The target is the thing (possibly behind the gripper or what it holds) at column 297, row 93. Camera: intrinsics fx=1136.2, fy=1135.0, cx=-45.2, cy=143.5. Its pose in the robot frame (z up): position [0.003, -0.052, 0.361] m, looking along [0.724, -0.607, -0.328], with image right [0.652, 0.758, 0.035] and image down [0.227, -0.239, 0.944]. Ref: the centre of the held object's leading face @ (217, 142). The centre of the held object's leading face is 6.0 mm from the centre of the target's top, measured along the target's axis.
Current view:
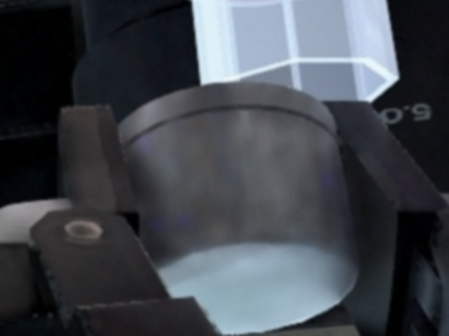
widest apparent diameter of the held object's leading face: 230 px
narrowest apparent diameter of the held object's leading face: 119 px
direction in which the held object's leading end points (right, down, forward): [0.00, -0.84, 0.55]
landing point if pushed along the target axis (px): (213, 103)
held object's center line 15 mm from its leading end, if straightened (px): (230, 245)
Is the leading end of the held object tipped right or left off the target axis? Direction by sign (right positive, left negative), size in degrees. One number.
-2
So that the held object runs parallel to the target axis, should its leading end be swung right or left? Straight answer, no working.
right
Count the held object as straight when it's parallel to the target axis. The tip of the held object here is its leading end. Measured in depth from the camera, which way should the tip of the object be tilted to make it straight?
Toward the camera
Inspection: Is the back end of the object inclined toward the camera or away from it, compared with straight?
The back end is inclined 14° toward the camera.
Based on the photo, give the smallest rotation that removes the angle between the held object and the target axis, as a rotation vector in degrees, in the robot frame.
[8, 12, 0]
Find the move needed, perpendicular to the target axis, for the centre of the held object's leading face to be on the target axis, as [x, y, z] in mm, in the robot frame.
[5.3, 10.5, 0.0]
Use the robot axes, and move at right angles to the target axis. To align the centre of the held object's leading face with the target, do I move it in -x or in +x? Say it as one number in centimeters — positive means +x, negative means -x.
0.53
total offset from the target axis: 1.17 cm
